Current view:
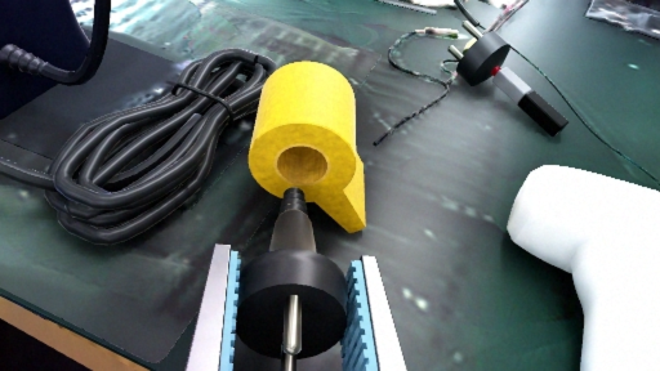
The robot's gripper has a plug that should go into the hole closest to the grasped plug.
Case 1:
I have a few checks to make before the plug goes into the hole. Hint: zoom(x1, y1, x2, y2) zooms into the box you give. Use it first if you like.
zoom(170, 80, 430, 340)
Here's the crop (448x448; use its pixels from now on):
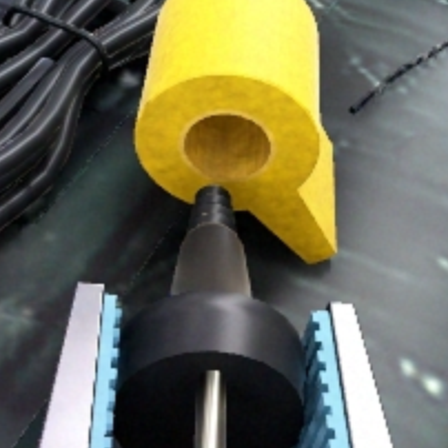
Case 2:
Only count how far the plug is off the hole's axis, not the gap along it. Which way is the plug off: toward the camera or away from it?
Away from the camera, 11.9 mm.
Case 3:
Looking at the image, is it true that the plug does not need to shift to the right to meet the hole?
No
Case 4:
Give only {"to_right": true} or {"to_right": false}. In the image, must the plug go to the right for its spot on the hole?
{"to_right": true}
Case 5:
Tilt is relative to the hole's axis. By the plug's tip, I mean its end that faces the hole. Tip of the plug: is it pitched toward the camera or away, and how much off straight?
Away, 10°
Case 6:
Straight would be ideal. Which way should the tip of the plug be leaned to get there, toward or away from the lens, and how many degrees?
Toward the lens, 10°
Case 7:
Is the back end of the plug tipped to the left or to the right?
right
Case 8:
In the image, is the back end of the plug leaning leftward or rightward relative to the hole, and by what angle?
Rightward, 3°
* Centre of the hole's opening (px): (227, 147)
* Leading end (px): (213, 192)
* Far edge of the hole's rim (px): (224, 178)
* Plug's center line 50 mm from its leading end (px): (209, 354)
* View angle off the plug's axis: 35°
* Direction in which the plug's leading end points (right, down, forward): [-0.04, -0.57, 0.82]
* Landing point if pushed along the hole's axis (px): (213, 185)
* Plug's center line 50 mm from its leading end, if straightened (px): (193, 384)
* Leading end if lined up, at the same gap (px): (226, 154)
